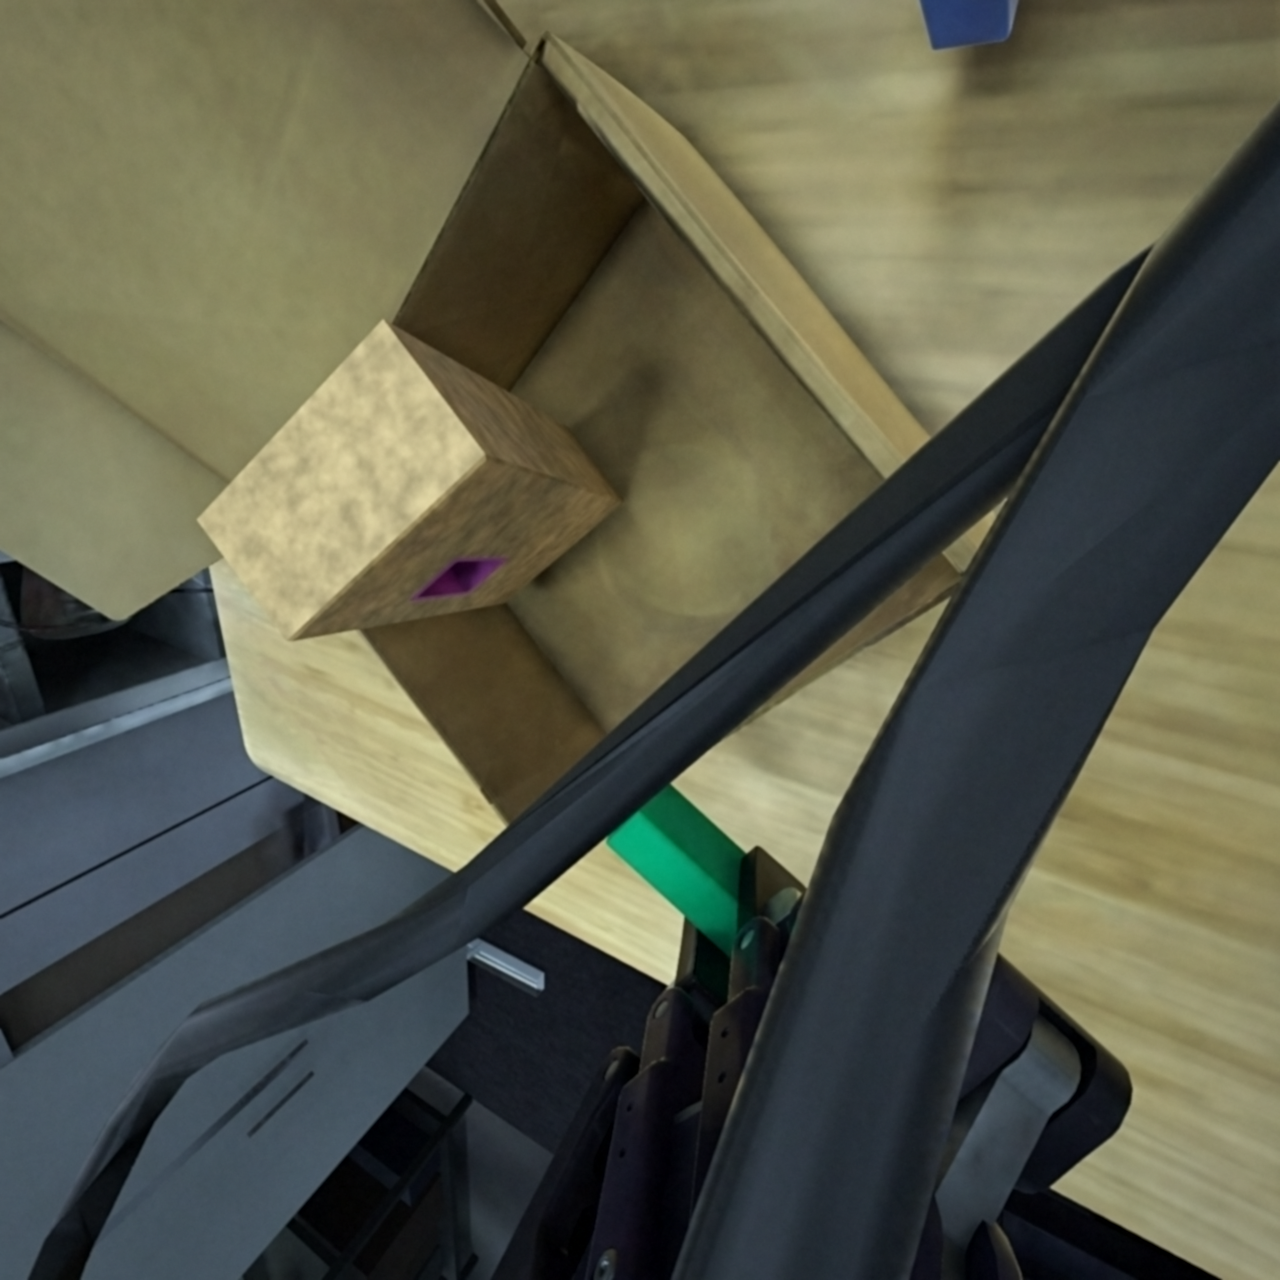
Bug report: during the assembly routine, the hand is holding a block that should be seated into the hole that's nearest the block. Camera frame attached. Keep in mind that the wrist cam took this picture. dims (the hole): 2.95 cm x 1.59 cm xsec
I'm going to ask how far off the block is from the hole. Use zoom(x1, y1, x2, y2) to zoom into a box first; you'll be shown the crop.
zoom(330, 450, 920, 1040)
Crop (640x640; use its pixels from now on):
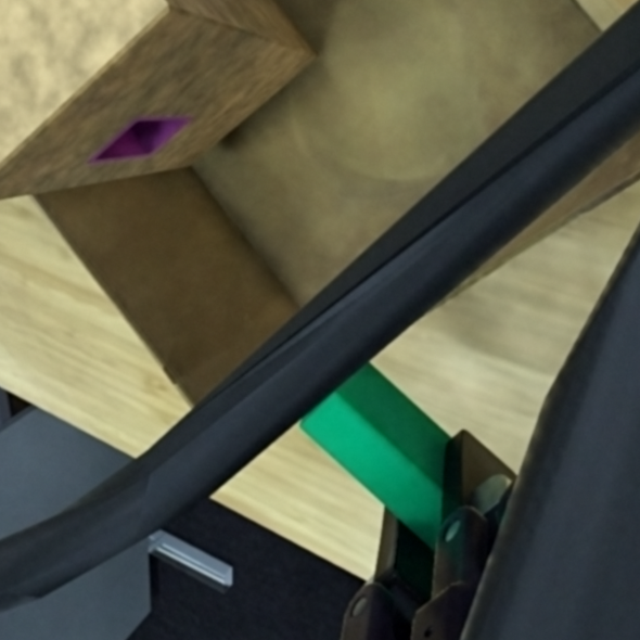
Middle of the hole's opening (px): x=144, y=138
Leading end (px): x=326, y=383
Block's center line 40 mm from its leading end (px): x=434, y=482
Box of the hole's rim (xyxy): [93, 119, 188, 160]
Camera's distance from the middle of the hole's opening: 19.5 cm
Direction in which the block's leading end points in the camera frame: [-0.74, -0.68, -0.01]
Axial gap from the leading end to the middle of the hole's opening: 82.6 mm
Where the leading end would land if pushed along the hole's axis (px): x=146, y=143
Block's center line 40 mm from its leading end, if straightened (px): x=415, y=502
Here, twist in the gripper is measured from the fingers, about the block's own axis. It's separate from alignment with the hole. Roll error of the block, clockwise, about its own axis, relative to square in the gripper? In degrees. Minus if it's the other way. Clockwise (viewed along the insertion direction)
0
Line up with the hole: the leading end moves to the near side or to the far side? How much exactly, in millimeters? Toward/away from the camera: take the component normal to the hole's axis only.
Near side, 4.8 mm
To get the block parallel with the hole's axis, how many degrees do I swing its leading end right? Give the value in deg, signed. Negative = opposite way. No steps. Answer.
10
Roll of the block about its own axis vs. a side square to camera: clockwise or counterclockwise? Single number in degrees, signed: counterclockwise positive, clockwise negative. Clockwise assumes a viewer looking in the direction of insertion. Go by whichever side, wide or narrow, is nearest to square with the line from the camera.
28
